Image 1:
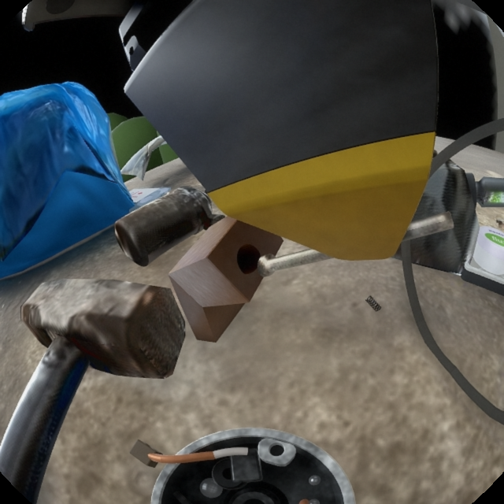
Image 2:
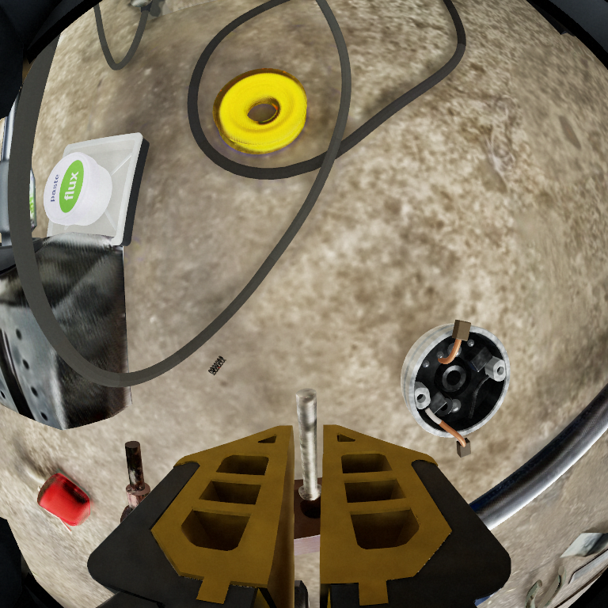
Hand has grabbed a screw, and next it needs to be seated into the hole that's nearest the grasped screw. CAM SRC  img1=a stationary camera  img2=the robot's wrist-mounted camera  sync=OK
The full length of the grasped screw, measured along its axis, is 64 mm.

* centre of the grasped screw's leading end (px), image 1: x=264, y=265
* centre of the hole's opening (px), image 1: x=248, y=258
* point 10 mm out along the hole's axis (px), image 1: x=267, y=252
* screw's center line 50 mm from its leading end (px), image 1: x=401, y=232
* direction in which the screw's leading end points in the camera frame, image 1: [-0.66, 0.20, 0.72]
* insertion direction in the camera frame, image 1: [-0.66, 0.24, 0.72]
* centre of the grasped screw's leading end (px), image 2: x=311, y=493
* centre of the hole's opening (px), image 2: x=315, y=507
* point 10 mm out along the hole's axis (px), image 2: x=315, y=499
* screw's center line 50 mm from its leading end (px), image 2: x=307, y=425
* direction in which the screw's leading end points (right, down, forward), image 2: [0.04, 0.85, 0.52]
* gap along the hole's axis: 3.3 mm
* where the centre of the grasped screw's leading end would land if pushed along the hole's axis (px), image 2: x=311, y=495
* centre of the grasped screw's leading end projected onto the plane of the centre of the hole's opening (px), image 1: x=258, y=267
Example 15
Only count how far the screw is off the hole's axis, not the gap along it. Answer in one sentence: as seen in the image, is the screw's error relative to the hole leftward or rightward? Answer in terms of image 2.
Its error is leftward.
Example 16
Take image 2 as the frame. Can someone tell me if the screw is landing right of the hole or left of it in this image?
It's landing left of it.
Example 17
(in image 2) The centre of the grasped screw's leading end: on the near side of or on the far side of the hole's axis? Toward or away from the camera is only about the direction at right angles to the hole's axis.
far side
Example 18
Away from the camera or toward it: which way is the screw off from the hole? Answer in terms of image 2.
away
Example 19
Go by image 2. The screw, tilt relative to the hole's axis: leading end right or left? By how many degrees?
left, 1°
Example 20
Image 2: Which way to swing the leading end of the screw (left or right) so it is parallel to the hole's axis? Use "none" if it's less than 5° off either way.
none
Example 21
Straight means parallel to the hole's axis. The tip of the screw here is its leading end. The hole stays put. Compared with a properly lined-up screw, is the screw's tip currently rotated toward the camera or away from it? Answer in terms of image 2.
The tip is rotated 2° toward the camera.
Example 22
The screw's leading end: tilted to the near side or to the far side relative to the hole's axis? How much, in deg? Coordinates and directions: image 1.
0°
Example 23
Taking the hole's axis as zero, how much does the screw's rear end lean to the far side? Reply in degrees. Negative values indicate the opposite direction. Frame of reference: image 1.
0
